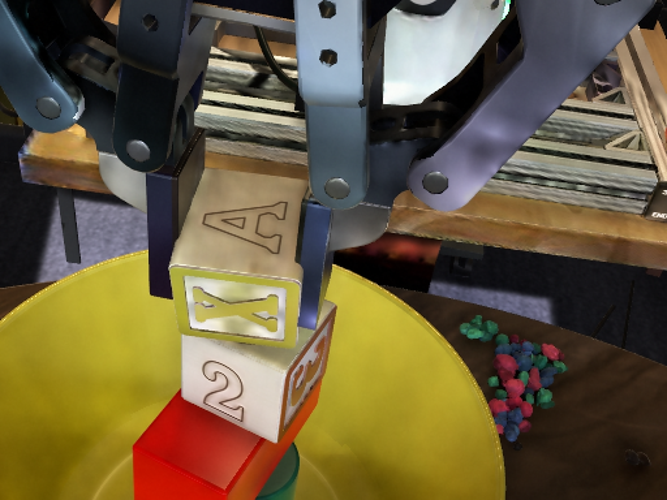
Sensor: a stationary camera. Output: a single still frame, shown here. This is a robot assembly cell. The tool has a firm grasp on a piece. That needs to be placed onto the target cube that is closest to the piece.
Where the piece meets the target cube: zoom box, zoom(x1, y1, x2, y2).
zoom(100, 130, 410, 440)
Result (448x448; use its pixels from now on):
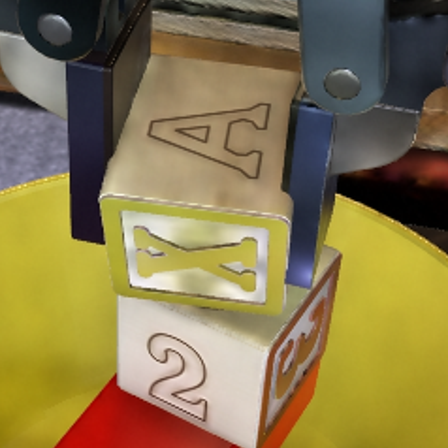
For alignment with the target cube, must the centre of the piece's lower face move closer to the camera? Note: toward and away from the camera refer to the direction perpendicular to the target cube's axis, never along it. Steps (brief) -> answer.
Lower end at (211, 234), target cube at (233, 265)
Gap along the axis ≈ 5.9 mm
Pushed straight on, it lands at (209, 258)
Its miss has a component of 5.1 px farther from the camera
Scale that way ≈ 3.99 px/mm
Offset = 5.1 / 3.99 = 1.3 mm
Answer: yes
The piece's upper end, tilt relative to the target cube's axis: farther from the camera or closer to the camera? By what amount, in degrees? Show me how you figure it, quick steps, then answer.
If it were straight, the piece would be seen about 45° from end-on
It's seen about 34° from end-on
Its upper end leans 45 - 34 = 11° closer to the camera, so its lower end points farther from the camera
Answer: 11 deg closer
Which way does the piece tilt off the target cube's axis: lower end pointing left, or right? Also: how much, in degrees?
3 deg right
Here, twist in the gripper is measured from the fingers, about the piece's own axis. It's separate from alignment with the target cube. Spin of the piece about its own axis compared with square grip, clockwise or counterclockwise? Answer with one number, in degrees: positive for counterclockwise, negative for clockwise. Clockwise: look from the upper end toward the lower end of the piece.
+6
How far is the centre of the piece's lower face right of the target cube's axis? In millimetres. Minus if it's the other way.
-4.3
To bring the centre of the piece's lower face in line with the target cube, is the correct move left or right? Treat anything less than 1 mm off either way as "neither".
right
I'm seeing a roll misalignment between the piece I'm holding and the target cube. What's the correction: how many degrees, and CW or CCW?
22° CW
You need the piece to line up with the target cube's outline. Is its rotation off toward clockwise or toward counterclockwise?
It's off toward counterclockwise.
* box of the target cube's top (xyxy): [115, 186, 344, 354]
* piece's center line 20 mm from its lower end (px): (210, 166)
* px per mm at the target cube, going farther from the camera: 4.0
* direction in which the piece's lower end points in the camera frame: [-0.07, 0.60, 0.80]
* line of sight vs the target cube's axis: 44 deg
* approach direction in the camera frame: [-0.12, 0.74, 0.66]
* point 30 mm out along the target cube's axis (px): (245, 138)
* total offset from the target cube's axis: 4.5 mm
